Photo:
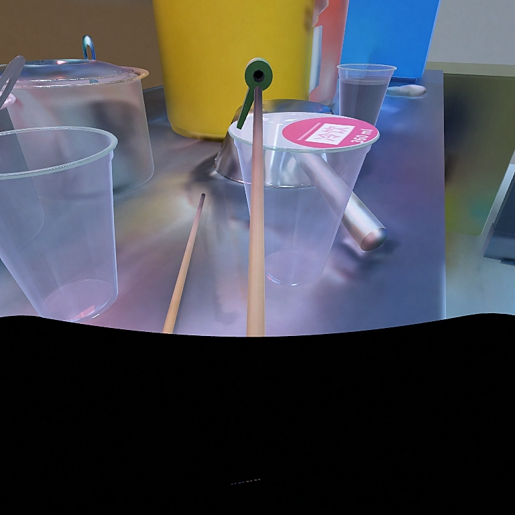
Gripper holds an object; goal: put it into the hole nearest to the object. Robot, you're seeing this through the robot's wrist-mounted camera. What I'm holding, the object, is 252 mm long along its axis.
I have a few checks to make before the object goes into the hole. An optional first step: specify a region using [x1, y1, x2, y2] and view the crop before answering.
[210, 40, 310, 140]
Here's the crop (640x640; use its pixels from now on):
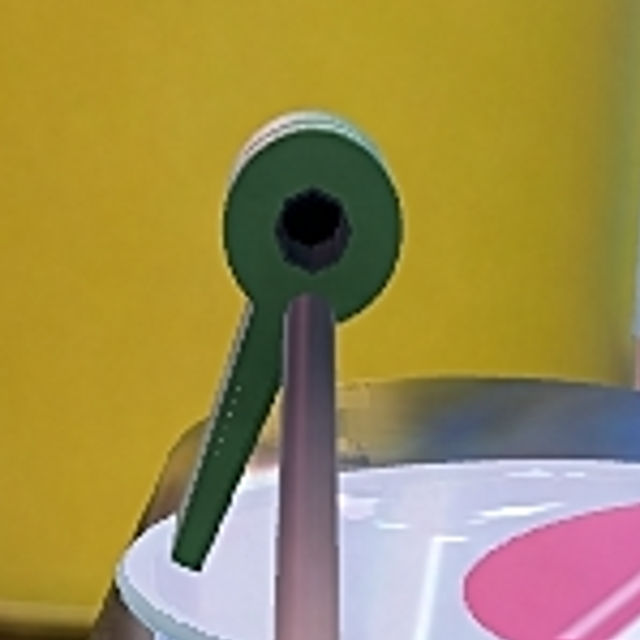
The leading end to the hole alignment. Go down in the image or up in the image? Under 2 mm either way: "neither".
up
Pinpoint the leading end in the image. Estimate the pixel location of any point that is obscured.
(309, 317)
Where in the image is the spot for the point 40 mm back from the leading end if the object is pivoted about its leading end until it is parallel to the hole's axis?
(316, 401)
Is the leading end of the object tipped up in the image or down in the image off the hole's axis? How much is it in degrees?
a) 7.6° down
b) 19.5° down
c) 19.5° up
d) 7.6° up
c
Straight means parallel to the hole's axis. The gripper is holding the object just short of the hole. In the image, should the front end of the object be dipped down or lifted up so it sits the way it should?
down
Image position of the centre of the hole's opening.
(312, 231)
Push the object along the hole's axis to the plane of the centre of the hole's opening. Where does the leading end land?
(308, 294)
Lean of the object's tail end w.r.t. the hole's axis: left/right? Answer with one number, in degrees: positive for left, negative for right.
1.0
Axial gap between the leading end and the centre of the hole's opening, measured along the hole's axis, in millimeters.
Can't tell exactly when looking along the axis: probably 0 to 23 mm. A look from the side would settle it.
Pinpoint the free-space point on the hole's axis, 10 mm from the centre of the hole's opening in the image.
(314, 245)
